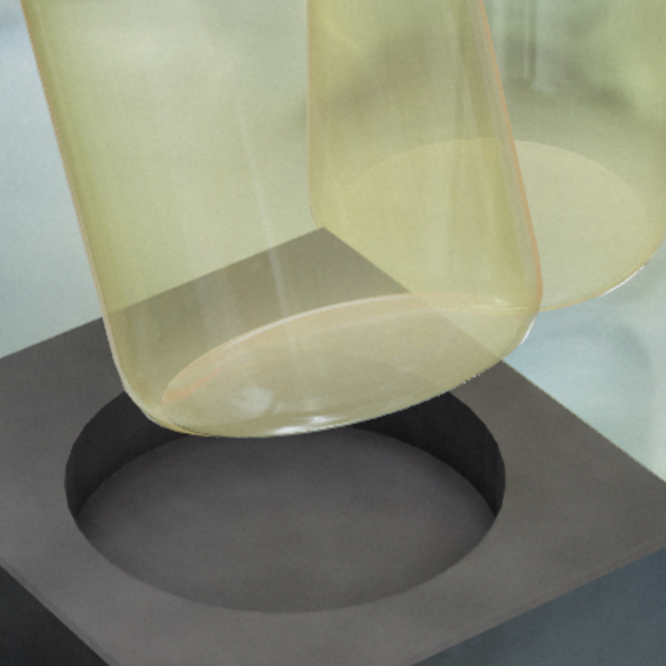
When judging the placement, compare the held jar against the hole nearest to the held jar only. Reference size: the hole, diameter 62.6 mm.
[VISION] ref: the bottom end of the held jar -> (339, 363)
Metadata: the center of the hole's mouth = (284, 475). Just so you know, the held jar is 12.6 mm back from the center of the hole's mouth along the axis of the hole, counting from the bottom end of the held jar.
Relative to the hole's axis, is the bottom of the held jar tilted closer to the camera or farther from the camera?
closer
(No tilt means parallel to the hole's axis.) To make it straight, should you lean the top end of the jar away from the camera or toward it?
toward
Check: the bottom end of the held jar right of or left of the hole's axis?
right
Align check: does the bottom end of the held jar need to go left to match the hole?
yes
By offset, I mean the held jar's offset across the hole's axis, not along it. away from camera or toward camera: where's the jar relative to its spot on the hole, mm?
away from camera, 10 mm
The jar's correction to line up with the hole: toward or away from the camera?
Toward
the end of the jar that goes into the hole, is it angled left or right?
right
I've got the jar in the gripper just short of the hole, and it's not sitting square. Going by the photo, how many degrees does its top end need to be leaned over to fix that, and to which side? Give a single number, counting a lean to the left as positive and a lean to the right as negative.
-13°
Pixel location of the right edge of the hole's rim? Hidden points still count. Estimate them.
(505, 475)
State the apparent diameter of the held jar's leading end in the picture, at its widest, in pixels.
406 px
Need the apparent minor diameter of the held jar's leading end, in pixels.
132 px
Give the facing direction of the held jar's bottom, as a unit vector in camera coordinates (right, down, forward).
[0.24, 0.91, 0.35]
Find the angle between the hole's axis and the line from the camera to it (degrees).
53°
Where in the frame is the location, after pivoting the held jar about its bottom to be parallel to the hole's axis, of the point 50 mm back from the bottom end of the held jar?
(340, 60)
